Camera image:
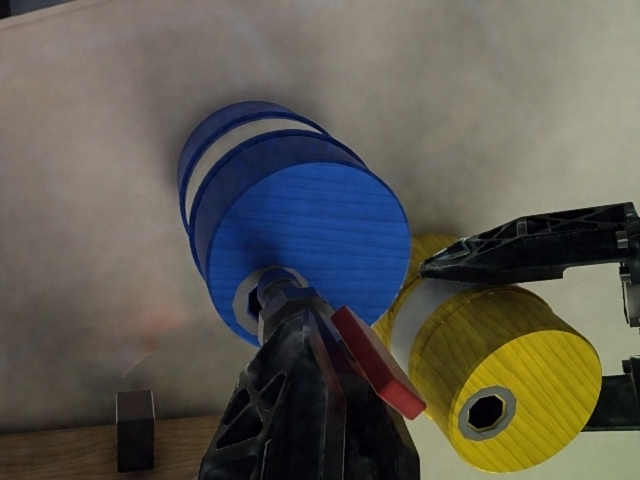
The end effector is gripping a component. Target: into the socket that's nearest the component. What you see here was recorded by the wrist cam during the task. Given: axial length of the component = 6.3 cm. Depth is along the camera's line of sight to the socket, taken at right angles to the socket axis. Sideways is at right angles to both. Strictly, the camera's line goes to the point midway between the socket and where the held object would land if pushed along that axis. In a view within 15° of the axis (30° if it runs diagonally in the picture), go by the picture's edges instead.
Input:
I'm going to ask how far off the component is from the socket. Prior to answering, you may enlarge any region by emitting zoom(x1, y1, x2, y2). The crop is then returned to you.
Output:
zoom(190, 170, 350, 330)
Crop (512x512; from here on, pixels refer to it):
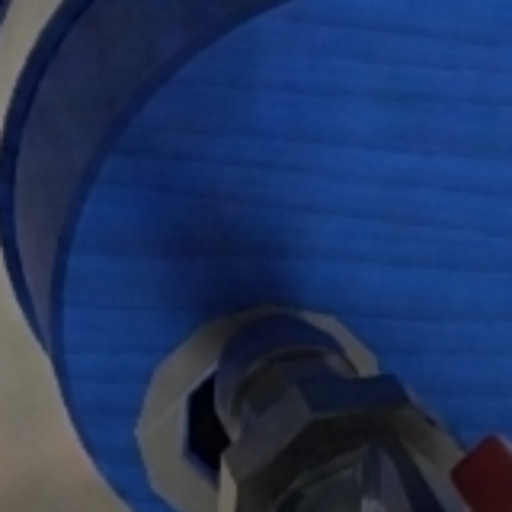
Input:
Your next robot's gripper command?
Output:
Tilt the component's rear end 6° toward the viewer, pivoting on its leading end. Shift the component 2.9 mm to the left and 6.3 mm away from the viewer. Then push it straight in.
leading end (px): (270, 361)
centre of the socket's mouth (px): (264, 422)
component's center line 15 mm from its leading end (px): (321, 454)
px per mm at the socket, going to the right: 11.4
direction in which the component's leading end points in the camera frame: [-0.33, -0.44, 0.84]
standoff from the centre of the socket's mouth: 2.2 mm
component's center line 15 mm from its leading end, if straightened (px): (311, 440)
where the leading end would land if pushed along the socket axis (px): (264, 351)
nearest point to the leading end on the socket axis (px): (269, 434)
